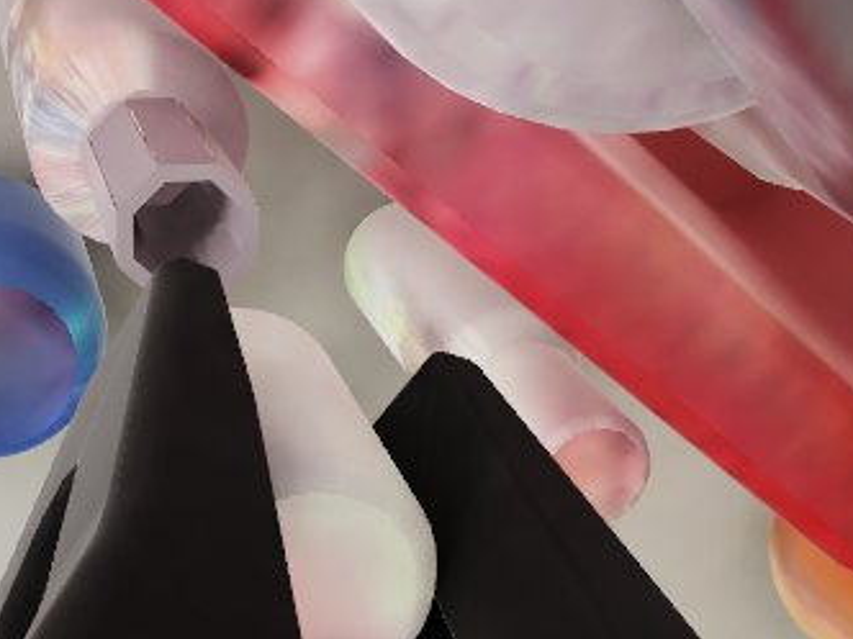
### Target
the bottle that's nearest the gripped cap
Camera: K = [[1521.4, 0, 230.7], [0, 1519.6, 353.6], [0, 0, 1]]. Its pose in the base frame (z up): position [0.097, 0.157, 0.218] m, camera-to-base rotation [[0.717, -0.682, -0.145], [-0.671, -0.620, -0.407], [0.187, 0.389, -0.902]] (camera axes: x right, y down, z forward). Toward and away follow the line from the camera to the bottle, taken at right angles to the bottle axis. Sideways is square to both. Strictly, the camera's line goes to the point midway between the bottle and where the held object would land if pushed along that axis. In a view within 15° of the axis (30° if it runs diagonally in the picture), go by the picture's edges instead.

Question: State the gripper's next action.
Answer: Shift the gripped cap 3 mm to the right and 6 mm toward the viewer. Then guide it straight on.
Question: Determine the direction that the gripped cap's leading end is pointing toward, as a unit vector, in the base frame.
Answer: [0.00, -0.01, -1.00]
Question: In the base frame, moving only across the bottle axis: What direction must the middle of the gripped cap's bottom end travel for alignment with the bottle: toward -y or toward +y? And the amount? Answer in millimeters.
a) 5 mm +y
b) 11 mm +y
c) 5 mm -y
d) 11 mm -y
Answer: a
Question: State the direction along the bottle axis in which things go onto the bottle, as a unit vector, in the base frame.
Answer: [0.00, 0.00, -1.00]
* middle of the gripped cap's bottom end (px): [224, 408]
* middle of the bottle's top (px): [187, 234]
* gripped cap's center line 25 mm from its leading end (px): [300, 588]
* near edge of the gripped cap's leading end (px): [179, 312]
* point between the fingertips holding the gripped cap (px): [283, 368]
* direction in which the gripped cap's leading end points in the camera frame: [-0.18, -0.39, 0.90]
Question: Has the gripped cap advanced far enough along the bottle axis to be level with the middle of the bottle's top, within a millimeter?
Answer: no
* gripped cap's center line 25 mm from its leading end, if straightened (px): [303, 589]
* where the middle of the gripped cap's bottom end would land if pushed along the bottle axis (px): [182, 310]
